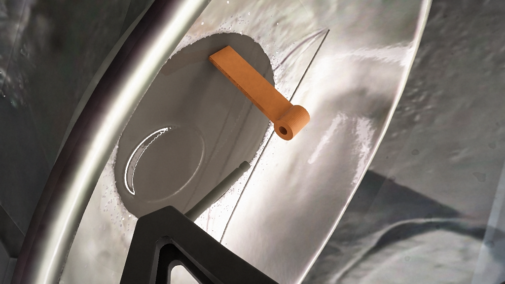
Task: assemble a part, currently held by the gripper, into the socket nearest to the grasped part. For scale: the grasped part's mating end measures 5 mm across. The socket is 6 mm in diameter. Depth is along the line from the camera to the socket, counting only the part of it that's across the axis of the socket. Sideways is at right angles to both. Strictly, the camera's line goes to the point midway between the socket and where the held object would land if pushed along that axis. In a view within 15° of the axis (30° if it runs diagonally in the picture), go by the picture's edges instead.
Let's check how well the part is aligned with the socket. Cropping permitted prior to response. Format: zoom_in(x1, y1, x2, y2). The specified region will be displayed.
zoom_in(190, 90, 310, 210)
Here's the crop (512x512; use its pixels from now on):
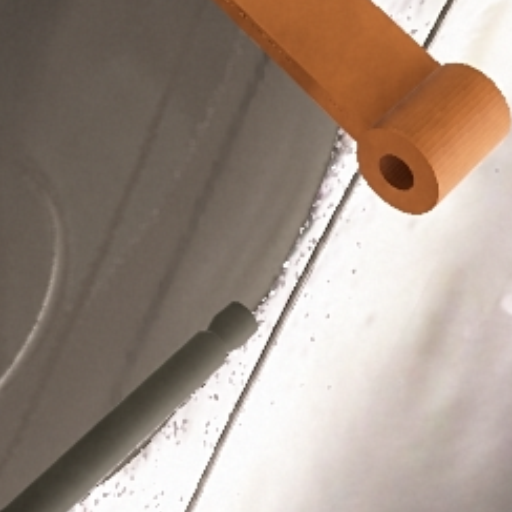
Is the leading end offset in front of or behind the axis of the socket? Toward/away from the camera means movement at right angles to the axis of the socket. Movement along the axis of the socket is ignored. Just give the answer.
in front
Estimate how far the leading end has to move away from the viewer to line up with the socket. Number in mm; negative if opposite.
4.6
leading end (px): (243, 317)
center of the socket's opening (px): (396, 172)
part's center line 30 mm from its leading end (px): (60, 487)
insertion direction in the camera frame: [0.65, -0.57, 0.51]
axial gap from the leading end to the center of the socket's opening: 35.0 mm
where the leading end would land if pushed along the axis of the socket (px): (412, 159)
